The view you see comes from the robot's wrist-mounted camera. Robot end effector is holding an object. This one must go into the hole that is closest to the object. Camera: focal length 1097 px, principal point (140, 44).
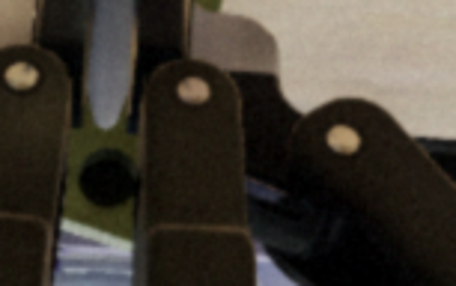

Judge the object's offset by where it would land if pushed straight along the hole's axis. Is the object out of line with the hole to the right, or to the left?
left
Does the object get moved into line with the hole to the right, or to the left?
right
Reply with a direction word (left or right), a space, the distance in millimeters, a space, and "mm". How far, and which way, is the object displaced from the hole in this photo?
left 1 mm
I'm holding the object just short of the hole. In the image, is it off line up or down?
up
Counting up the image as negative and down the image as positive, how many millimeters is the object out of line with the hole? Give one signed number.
-8 mm
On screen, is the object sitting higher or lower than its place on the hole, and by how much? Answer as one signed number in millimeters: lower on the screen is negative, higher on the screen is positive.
+8 mm
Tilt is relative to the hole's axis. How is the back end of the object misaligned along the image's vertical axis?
Tilted up
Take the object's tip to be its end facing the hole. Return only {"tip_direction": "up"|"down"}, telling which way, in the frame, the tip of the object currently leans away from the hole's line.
{"tip_direction": "down"}
